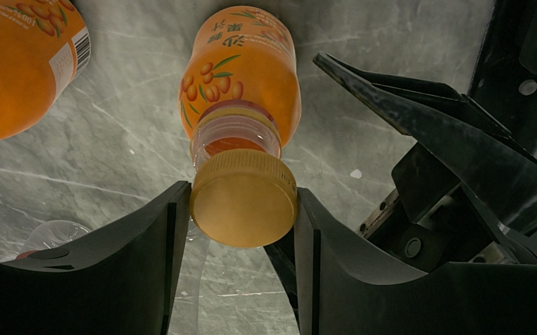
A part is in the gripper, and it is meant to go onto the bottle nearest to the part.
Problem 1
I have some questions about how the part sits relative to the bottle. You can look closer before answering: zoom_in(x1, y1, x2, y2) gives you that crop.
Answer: zoom_in(150, 120, 350, 320)
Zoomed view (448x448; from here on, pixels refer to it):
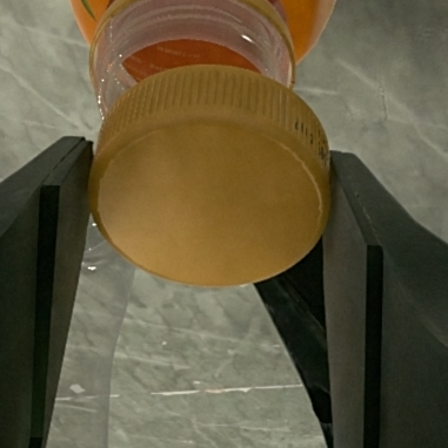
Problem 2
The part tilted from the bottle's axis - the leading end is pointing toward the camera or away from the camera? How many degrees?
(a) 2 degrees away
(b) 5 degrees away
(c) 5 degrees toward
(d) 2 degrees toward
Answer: a
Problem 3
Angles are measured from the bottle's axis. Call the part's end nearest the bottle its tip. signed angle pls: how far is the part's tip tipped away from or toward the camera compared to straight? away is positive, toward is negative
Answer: +2°
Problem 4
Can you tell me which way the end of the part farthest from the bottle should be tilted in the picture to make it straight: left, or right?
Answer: Right
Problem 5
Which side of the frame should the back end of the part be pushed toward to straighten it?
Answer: Right
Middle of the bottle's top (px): (189, 107)
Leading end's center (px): (213, 158)
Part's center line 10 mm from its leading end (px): (209, 198)
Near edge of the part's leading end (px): (221, 64)
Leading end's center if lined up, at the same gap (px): (185, 158)
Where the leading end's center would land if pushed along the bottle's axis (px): (216, 108)
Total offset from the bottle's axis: 5.0 mm
